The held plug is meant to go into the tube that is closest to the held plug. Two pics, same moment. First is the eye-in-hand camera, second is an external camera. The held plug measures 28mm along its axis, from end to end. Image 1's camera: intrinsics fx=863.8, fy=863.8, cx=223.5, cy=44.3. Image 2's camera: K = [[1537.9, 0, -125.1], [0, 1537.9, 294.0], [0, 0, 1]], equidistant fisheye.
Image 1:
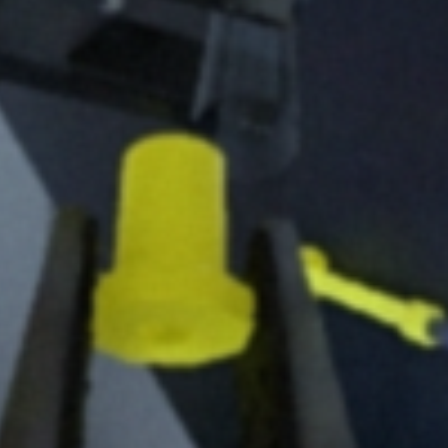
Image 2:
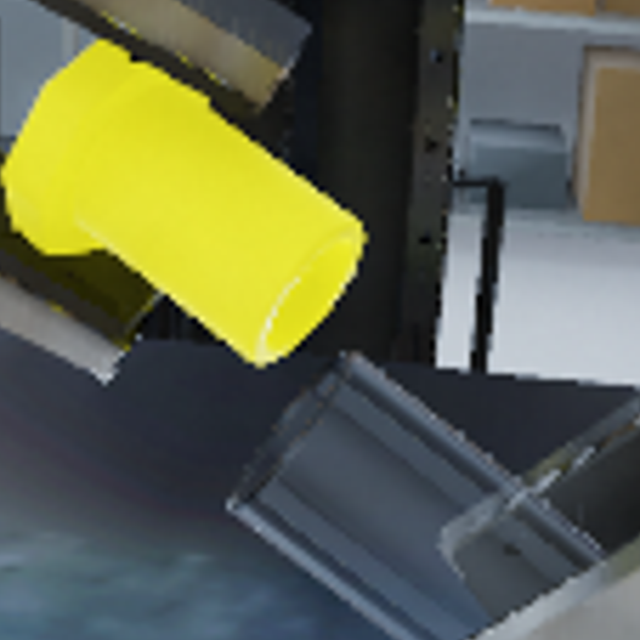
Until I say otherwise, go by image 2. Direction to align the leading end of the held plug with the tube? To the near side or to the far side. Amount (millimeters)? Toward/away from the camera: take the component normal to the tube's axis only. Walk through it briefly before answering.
Image 2: leading end at (311, 296), tube at (288, 428)
Image 1: leading end at (174, 161), tube at (245, 143)
Let g be the gap along the axis, d the offset away from image 2's camera, and s the offset downward in image 2
s ≈ -10.9 mm
In image 2 it looks 5.5 mm out along the axis: 0.99 g + 0.13 d = 5.5
In image 1 it looks 3.7 mm out along the axis: 0.58 g + 0.78 d - 0.22 s = 3.7
Solving: g = 5.9 mm, d = -2.7 mm
Answer: far side, 2.7 mm
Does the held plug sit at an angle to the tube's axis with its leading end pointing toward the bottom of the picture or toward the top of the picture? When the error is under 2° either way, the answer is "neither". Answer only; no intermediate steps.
neither
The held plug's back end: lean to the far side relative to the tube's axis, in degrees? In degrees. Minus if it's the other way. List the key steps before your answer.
If it were straight, the held plug would be seen about 85° from end-on
It's seen about 107° from end-on
Its back end leans 107 - 85 = 22° to the far side, so its leading end points to the near side
Answer: 22
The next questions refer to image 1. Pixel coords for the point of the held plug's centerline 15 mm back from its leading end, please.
(170, 246)
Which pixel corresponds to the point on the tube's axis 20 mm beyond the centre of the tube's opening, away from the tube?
(239, 223)
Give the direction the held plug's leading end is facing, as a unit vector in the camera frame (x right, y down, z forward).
[0.00, -0.77, 0.64]
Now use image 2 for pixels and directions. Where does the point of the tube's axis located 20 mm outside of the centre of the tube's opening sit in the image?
(118, 298)
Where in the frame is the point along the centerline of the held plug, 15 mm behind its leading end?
(190, 203)
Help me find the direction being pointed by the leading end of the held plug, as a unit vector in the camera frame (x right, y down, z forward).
[0.65, 0.58, -0.49]
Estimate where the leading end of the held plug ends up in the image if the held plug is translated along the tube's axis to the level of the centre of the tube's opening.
(362, 336)
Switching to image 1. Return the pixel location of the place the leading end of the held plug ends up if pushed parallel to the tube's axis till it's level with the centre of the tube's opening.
(178, 139)
